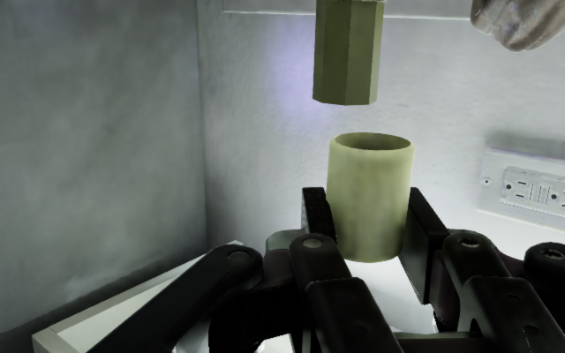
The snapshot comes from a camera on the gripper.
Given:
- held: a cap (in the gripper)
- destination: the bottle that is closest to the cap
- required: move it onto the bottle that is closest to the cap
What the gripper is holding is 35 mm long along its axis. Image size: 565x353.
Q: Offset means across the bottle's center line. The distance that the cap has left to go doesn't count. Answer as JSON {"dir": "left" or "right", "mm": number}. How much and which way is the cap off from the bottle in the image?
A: {"dir": "right", "mm": 9.5}

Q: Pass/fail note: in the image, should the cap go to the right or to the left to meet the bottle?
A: To the left

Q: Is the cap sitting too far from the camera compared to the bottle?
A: No

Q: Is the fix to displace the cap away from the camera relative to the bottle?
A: Yes

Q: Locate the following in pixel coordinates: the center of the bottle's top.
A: (344, 99)

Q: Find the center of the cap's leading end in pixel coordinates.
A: (372, 140)

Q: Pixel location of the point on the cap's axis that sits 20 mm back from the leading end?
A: (367, 204)

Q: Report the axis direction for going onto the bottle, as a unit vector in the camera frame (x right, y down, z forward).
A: [0.02, -0.95, -0.32]

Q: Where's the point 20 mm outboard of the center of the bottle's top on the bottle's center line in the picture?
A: (340, 158)

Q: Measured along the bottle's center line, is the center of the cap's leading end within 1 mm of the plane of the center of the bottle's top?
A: No

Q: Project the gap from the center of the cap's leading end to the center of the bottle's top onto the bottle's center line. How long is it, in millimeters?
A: 8.2 mm

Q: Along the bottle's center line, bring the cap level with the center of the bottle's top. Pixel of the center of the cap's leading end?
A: (374, 113)

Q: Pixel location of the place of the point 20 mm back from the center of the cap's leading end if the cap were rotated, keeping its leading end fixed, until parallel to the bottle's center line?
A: (367, 203)
